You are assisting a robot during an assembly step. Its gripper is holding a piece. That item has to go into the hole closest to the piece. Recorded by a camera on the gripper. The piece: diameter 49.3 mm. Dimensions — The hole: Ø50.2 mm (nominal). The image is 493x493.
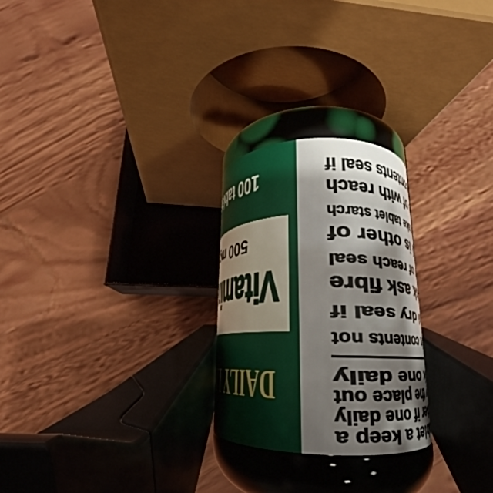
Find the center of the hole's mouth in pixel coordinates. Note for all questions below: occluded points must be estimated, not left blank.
(285, 118)
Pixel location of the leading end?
(310, 149)
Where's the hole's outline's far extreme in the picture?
(288, 163)
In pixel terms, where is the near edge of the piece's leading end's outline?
(312, 100)
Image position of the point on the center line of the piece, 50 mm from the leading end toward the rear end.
(315, 327)
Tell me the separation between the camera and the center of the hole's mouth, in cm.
11.2 cm
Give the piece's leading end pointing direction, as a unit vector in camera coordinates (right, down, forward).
[0.02, -0.96, 0.27]
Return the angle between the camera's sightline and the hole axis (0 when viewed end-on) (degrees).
56°
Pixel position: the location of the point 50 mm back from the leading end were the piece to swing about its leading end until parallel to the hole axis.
(313, 327)
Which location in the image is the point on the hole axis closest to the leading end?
(285, 128)
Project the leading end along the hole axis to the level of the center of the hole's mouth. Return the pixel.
(309, 139)
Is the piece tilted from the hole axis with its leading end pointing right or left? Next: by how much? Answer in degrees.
left, 1°
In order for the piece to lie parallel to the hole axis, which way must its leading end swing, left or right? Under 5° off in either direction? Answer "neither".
neither
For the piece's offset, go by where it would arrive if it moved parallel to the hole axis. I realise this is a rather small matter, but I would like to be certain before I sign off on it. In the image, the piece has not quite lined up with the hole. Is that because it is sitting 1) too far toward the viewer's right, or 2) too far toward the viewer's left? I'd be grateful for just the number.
1
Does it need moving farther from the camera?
No.
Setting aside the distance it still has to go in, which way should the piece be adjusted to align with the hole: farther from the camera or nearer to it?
Nearer
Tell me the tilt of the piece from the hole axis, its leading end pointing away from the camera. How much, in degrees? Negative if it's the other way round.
-1
